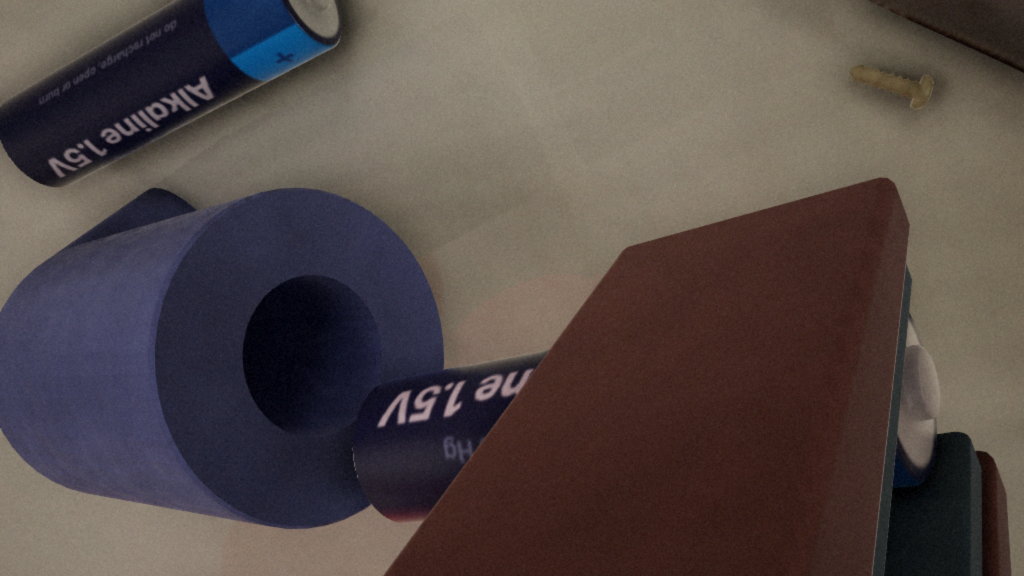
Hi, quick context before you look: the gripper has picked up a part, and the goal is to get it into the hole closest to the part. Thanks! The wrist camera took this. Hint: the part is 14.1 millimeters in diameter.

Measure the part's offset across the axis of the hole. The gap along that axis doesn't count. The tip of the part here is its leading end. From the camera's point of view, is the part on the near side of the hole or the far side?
The far side.
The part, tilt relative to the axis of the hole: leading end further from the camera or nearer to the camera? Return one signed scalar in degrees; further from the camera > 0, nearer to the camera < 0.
-9
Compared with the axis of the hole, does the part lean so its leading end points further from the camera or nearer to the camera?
Nearer
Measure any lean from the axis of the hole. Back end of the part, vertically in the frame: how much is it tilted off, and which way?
7°, up
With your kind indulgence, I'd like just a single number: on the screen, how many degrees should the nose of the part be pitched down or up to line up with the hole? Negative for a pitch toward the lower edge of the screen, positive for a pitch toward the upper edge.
+7°
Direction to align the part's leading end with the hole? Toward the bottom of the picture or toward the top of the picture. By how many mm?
Up, 9.4 mm
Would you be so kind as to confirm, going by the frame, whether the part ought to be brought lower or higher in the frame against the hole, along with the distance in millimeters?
Higher, 9.4 mm
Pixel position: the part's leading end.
(400, 450)
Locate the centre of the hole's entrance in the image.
(316, 355)
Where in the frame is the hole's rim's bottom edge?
(313, 437)
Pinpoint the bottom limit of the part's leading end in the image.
(405, 523)
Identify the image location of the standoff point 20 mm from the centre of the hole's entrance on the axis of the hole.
(442, 348)
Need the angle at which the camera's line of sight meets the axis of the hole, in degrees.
33°
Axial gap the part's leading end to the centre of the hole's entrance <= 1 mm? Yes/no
No
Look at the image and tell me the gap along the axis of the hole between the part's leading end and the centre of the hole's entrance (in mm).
7.9 mm
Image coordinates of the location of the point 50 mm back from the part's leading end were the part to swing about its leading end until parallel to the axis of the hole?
(891, 481)
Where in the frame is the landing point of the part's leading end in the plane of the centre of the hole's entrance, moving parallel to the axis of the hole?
(354, 447)
